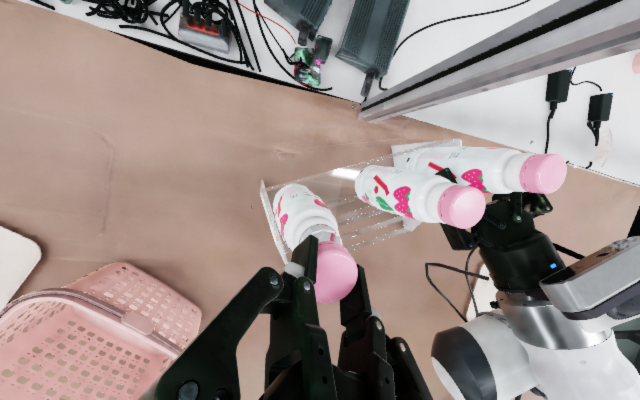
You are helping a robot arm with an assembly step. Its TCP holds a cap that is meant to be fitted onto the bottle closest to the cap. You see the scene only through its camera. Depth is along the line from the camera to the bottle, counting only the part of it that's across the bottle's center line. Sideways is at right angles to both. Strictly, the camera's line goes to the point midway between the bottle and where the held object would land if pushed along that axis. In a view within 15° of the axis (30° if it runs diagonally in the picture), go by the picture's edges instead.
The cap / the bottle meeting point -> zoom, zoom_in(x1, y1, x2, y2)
zoom_in(280, 200, 380, 300)
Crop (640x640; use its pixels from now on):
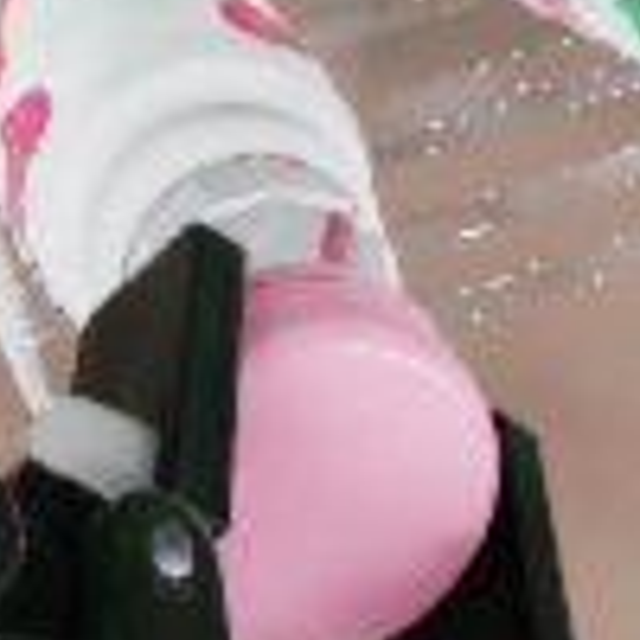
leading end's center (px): [287, 426]
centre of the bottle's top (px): [274, 317]
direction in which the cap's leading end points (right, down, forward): [-0.23, -0.22, 0.95]
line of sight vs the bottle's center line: 27°
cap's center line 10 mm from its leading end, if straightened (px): [311, 469]
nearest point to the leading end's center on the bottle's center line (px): [313, 379]
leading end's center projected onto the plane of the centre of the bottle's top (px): [251, 360]
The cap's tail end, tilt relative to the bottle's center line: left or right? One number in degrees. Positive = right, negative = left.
-1
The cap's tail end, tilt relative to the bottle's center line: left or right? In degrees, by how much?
1° left
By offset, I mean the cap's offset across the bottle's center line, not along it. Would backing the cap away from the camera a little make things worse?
Yes
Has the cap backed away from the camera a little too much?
Yes
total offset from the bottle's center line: 6 mm
